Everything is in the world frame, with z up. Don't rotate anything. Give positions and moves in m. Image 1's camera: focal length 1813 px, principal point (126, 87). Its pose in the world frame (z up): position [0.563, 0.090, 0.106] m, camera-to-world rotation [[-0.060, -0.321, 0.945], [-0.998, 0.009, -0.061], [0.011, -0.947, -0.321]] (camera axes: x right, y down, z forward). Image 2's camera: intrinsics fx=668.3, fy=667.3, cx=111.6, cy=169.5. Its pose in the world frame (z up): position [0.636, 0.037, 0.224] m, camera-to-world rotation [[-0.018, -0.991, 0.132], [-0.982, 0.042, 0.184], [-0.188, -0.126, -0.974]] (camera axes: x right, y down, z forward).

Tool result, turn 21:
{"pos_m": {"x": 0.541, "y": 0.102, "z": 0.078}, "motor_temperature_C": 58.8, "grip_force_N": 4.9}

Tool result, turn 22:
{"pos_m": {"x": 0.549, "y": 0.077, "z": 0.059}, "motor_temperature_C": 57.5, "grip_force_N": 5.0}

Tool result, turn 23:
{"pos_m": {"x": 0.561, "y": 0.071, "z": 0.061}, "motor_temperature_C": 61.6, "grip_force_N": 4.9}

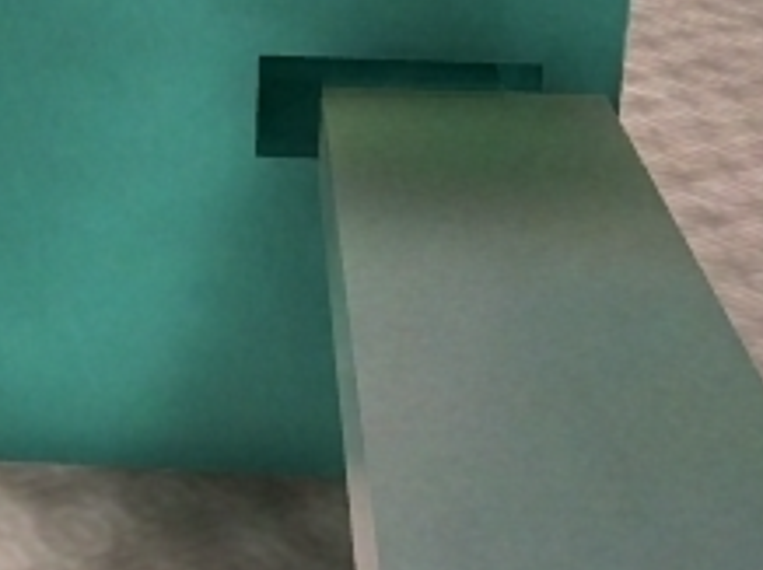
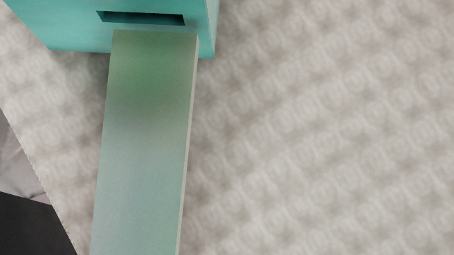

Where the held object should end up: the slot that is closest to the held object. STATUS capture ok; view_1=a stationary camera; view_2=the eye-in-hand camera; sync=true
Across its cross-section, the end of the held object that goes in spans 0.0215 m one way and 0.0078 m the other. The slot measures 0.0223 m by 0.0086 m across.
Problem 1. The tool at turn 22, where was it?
{"x": 0.549, "y": 0.077, "z": 0.059}
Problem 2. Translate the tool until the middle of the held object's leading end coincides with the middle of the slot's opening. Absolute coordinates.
{"x": 0.566, "y": 0.075, "z": 0.062}
